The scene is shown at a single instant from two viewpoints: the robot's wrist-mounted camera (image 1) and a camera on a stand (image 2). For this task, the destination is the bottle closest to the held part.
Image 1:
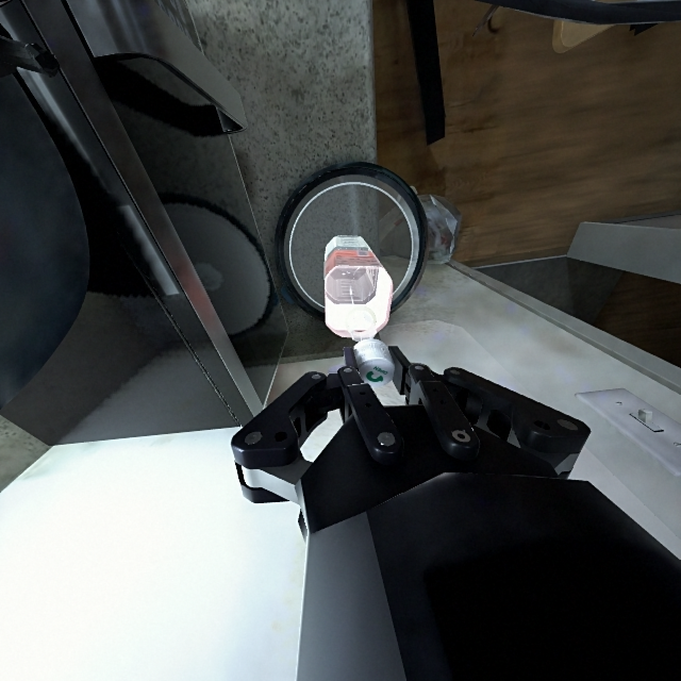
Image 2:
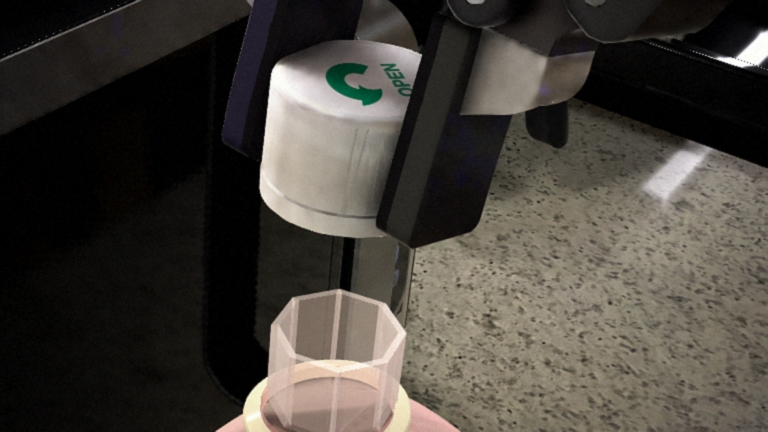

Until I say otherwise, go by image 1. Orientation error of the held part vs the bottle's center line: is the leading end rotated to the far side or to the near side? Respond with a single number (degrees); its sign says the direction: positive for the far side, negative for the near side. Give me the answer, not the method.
-1

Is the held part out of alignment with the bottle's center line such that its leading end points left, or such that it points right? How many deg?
1° left

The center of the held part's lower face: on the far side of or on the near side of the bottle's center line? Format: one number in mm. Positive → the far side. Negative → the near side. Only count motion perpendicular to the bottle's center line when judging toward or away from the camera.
2

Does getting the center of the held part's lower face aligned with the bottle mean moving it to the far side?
no
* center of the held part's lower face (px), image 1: (369, 354)
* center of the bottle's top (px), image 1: (363, 332)
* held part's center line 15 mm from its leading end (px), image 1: (372, 366)
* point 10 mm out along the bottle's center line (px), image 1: (364, 338)
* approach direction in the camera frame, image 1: [-0.03, -0.55, 0.83]
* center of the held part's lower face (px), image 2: (351, 191)
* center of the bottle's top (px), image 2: (339, 329)
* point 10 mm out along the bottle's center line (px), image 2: (343, 286)
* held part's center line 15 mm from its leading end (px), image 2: (359, 117)
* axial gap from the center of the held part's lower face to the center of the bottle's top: 32 mm
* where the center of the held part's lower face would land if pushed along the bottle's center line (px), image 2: (336, 335)
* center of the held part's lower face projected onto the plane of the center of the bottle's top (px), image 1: (364, 333)

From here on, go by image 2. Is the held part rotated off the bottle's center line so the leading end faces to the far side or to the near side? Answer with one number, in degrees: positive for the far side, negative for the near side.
1
